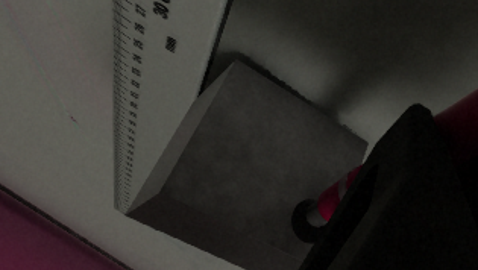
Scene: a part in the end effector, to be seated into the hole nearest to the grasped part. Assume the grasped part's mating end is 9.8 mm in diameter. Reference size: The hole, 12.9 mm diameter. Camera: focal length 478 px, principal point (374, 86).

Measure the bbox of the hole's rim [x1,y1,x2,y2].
[291, 198, 329, 243]

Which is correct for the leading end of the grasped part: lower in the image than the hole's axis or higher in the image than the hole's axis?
Higher

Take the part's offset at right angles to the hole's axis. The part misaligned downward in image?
No

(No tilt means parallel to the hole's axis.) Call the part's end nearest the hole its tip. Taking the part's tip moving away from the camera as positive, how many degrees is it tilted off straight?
8°

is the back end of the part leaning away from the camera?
no

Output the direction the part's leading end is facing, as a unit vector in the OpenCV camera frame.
[-0.45, 0.42, 0.79]

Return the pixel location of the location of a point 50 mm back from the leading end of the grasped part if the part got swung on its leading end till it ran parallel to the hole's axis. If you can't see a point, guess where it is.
(430, 184)

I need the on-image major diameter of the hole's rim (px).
45 px

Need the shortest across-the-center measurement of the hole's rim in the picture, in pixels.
38 px

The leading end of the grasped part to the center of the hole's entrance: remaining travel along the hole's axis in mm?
2.2 mm

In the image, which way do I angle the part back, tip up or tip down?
Tip up

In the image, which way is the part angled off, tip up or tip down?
Tip down

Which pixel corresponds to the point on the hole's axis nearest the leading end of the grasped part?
(314, 219)

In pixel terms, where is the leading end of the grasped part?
(316, 215)

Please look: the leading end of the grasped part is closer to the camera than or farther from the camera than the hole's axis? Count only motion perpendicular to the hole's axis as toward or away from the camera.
Farther

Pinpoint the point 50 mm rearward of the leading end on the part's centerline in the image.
(399, 167)

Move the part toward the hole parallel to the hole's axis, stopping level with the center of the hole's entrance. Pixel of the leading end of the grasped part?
(312, 216)

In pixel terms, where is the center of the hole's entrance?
(311, 220)

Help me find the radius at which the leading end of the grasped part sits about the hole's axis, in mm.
1.5 mm

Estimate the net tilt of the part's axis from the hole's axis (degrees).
10°
